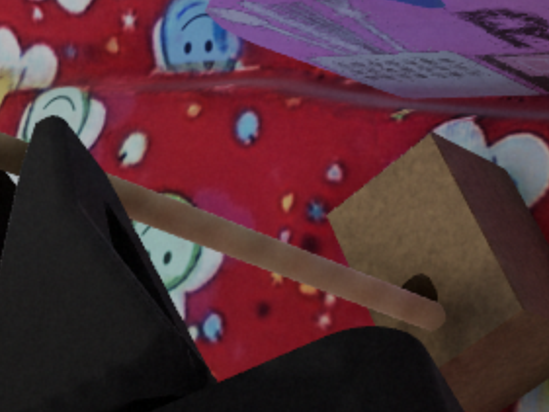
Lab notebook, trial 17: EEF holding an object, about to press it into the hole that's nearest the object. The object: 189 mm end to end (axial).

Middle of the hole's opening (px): (417, 297)
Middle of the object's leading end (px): (435, 317)
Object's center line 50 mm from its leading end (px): (258, 249)
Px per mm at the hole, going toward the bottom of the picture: 5.5
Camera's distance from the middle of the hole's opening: 26.6 cm
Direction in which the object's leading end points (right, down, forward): [0.68, 0.34, 0.65]
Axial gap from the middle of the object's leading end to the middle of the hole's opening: 2.1 mm
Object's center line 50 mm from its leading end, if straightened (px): (256, 252)
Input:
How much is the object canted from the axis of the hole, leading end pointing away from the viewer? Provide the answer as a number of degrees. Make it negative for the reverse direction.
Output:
0
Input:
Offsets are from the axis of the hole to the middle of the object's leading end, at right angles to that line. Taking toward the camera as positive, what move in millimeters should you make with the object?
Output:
-6.7 mm
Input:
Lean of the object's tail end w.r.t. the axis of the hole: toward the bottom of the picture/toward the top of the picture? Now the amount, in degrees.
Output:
Up, 1 deg
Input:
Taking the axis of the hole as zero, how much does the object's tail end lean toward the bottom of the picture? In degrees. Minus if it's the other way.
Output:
-1
